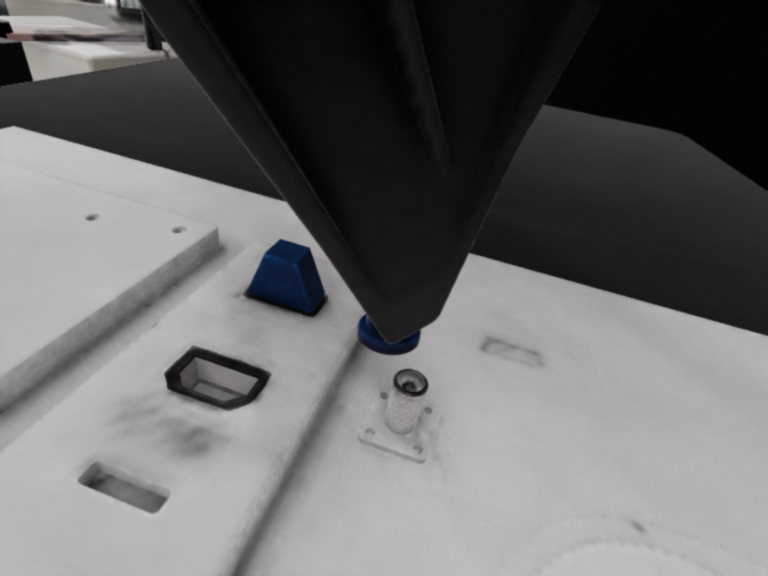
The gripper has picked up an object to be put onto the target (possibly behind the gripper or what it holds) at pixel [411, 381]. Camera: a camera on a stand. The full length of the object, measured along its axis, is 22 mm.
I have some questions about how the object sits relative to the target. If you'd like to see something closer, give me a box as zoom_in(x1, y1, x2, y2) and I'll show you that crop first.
zoom_in(300, 300, 460, 460)
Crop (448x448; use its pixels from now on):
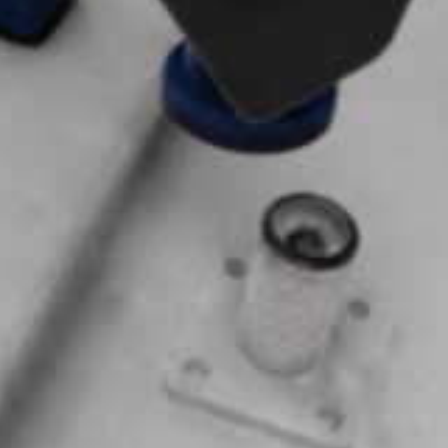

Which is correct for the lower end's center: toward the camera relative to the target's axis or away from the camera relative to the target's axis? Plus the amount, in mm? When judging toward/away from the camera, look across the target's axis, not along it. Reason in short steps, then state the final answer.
Lower end at [246, 104], target at [311, 227]
Gap along the axis ≈ 9.1 mm
Pushed straight on, it lands at [230, 181]
Its miss has a component of 24.0 px away from the camera
Scale that way ≈ 8.56 px/mm
Offset = 24.0 / 8.56 = 2.8 mm
=> Away, 2.8 mm

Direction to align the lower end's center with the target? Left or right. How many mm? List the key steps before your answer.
Lower end at [246, 104], target at [311, 227]
Gap along the axis ≈ 9.1 mm
Pushed straight on, it lands at [230, 181]
Its miss has a component of 89.7 px left
Scale that way ≈ 11.7 px/mm
Offset = 89.7 / 11.7 = 7.7 mm
=> Right, 7.7 mm

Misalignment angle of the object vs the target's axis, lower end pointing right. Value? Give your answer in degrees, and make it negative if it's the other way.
3

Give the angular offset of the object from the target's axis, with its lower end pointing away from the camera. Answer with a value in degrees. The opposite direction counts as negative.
-8
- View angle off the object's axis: 56 deg
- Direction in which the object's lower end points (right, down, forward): [-0.12, 0.88, 0.46]
